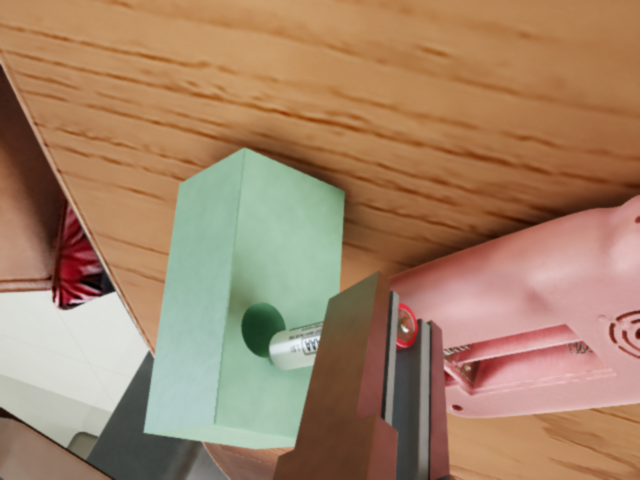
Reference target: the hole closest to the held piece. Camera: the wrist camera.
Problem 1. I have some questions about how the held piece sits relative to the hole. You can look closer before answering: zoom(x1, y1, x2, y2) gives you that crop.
zoom(210, 290, 360, 440)
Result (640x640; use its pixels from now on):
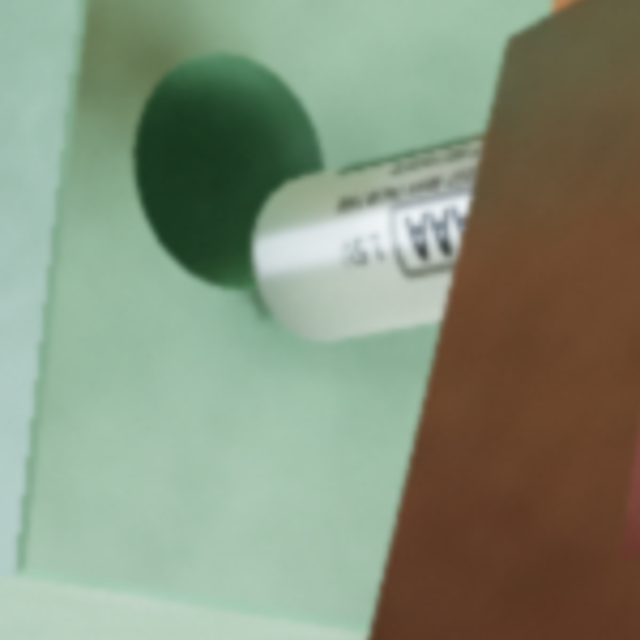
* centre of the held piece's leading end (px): (313, 259)
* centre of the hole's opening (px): (231, 170)
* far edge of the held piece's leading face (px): (373, 244)
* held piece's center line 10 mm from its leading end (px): (416, 237)
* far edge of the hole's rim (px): (321, 150)
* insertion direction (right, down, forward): [-0.66, 0.24, 0.72]
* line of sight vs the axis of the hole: 38°
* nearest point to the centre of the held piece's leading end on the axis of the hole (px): (244, 167)
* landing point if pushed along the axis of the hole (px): (300, 262)
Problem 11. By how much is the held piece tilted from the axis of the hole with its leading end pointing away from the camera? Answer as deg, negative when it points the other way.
0
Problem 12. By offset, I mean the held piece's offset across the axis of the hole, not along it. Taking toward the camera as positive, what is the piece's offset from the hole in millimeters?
-4 mm
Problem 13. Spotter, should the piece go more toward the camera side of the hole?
Yes
